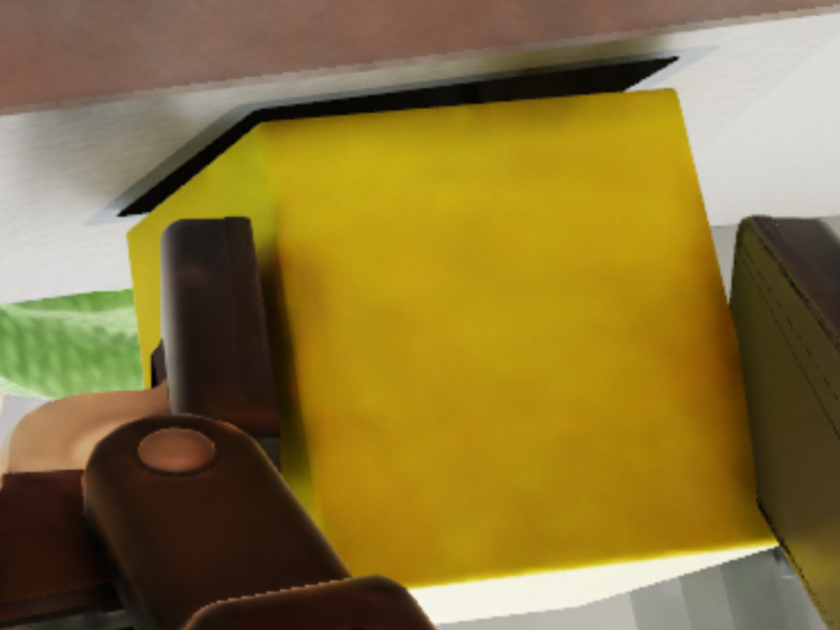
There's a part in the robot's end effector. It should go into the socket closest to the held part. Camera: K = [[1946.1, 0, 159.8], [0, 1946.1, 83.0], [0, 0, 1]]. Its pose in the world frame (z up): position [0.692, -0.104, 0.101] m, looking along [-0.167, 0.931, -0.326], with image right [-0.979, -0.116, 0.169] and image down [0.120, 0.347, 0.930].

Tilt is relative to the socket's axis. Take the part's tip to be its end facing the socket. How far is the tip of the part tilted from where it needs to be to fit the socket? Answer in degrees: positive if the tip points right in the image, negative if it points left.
+2°

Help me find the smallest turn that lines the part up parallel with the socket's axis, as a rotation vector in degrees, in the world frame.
[-3, -2, 0]

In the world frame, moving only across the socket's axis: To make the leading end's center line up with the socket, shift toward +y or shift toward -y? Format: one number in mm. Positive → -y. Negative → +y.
-1.5

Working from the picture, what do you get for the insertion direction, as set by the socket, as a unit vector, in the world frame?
[0.00, 0.00, -1.00]

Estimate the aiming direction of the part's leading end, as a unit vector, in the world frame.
[-0.04, 0.05, -1.00]

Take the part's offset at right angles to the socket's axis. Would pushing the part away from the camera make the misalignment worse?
No

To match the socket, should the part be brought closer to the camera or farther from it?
Farther

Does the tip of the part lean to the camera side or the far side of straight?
It leans to the far side, by 4°.

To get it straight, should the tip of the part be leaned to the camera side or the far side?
Lean it 4° to the camera side.
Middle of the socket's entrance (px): (384, 140)
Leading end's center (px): (388, 162)
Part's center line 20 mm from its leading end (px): (427, 367)
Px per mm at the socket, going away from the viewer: 2.9
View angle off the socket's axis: 74°
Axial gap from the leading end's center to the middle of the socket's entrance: 2.6 mm
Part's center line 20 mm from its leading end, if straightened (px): (433, 369)
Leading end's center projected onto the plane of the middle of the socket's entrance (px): (382, 136)
